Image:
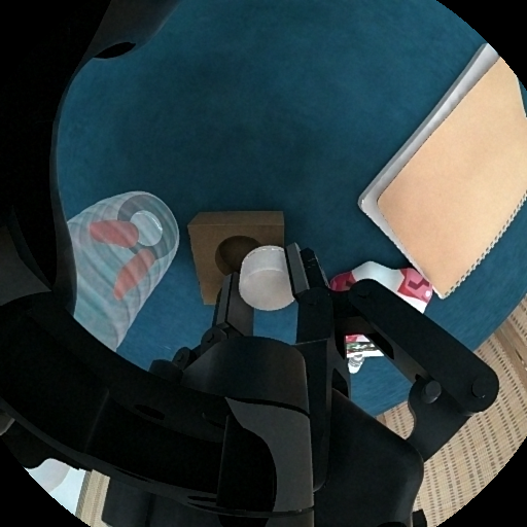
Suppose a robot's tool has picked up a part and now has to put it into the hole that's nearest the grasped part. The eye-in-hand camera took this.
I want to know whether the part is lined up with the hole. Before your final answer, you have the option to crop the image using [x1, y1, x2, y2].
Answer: [150, 160, 360, 370]
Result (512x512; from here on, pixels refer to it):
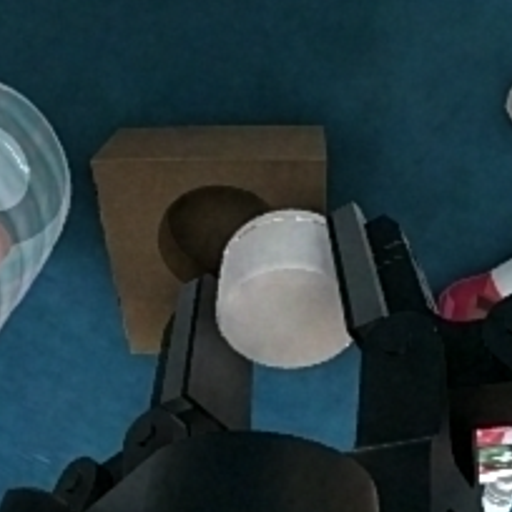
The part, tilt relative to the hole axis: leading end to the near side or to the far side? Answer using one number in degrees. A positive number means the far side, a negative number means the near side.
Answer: -5
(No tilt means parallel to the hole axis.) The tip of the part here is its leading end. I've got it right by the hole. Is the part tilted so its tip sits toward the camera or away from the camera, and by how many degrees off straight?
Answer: Tip toward the camera, 5°
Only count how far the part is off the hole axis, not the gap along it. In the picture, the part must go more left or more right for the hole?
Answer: More left
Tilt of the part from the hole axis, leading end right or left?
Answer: left
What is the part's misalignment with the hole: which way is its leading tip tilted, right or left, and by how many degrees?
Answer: Left, 4 degrees
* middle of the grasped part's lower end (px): [288, 265]
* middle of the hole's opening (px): [221, 245]
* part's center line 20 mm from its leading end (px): [291, 322]
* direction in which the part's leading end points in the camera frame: [-0.01, -0.60, 0.80]
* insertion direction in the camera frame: [0.04, -0.53, 0.85]
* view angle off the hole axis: 32°
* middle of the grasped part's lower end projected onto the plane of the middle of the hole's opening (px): [289, 252]
